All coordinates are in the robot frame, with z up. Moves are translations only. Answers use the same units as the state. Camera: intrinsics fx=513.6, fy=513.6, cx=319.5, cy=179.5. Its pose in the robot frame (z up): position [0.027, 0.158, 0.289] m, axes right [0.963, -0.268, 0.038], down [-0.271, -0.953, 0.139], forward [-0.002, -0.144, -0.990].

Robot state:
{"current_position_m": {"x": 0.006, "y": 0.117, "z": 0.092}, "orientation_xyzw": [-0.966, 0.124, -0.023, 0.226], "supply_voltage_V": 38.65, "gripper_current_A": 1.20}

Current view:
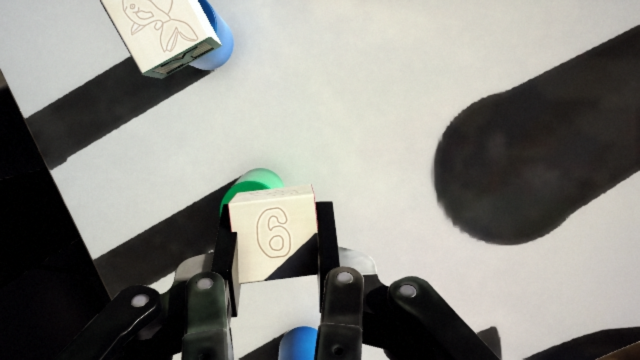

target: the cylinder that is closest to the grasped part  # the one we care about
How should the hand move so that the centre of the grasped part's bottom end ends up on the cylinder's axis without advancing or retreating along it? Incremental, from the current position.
{"x": -0.013, "y": 0.004, "z": 0.000}
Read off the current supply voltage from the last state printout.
38.65 V
